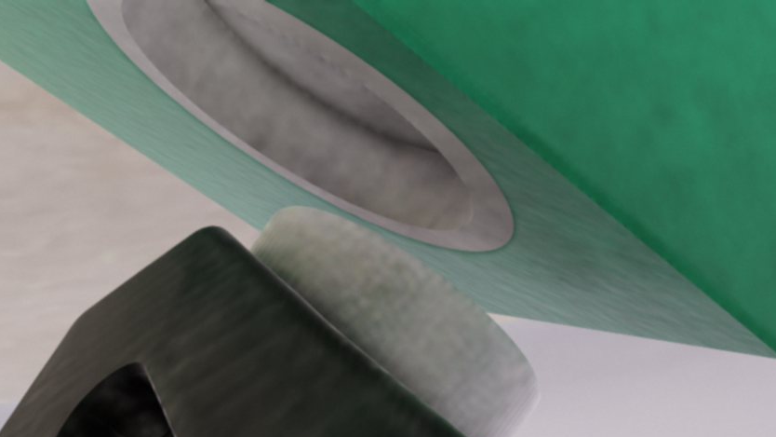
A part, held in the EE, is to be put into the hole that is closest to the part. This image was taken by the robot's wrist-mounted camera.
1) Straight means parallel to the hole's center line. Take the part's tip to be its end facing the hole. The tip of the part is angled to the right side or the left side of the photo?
It is angled to the right side.

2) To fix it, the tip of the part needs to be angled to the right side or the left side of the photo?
It needs to be angled to the left side.

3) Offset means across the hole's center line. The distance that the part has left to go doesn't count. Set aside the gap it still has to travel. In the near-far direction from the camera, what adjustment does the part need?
Move it nearer the camera.

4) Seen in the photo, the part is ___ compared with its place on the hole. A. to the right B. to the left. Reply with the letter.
A

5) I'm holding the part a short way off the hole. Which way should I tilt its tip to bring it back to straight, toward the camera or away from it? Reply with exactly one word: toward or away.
toward
